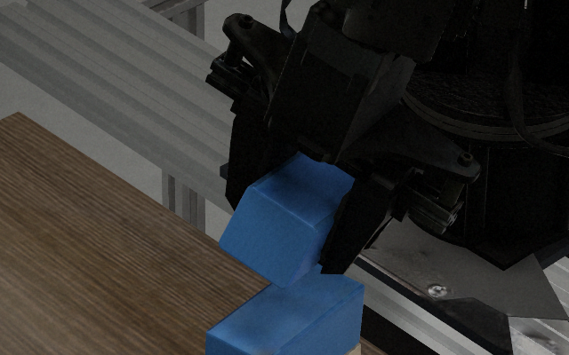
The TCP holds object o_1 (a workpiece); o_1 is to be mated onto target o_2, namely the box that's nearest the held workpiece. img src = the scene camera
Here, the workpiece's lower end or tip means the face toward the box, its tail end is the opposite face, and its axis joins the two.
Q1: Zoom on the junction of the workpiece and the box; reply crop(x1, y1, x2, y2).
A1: crop(160, 75, 440, 355)
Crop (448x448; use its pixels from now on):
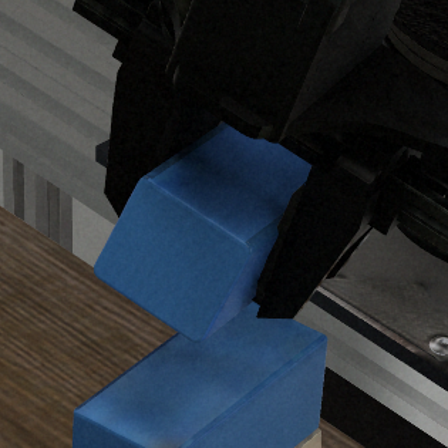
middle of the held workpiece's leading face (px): (204, 265)
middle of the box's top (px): (203, 370)
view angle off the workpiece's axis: 58.6°
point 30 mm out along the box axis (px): (205, 268)
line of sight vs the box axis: 50.7°
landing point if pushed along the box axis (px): (201, 371)
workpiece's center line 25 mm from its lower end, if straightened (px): (206, 176)
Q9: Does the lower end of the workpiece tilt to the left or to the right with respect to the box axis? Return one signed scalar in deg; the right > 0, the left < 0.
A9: -21.0
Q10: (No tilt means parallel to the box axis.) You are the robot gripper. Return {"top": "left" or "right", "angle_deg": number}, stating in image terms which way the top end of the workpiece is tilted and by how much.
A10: {"top": "right", "angle_deg": 21.0}
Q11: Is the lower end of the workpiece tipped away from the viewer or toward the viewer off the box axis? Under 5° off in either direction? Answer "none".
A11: none
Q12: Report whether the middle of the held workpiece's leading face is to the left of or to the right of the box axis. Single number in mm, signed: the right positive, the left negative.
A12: -0.3
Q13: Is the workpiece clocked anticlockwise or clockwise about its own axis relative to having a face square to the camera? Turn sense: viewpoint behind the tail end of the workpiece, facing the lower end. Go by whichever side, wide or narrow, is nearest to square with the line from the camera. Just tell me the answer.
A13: clockwise
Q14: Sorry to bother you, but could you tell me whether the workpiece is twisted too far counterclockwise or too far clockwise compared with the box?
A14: Counterclockwise
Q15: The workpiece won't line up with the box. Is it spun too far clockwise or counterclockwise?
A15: It's spun 9.2° too far counterclockwise.
